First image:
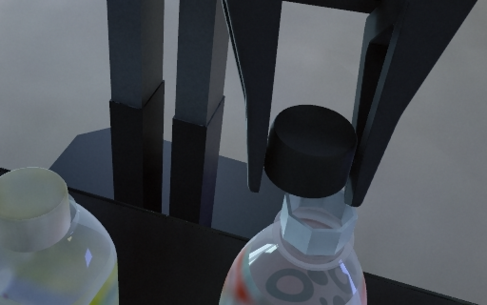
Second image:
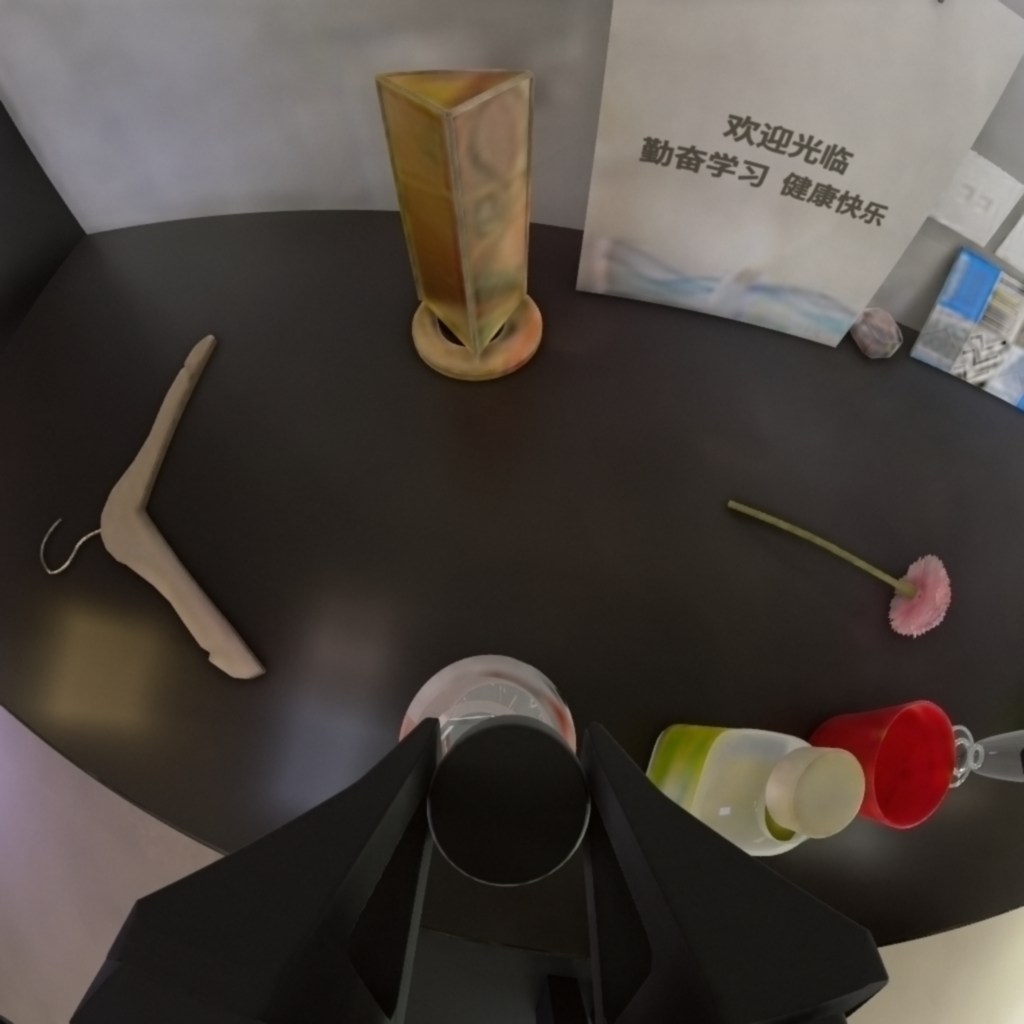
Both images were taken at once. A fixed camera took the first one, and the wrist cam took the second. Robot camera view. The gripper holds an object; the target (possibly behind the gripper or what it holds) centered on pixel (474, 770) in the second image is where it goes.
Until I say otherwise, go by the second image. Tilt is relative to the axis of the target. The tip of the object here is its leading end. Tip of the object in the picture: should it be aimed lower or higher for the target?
lower

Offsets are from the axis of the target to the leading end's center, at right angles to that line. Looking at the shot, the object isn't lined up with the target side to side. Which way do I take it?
Left

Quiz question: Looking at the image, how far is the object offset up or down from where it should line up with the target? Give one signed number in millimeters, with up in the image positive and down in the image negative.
-2.1 mm
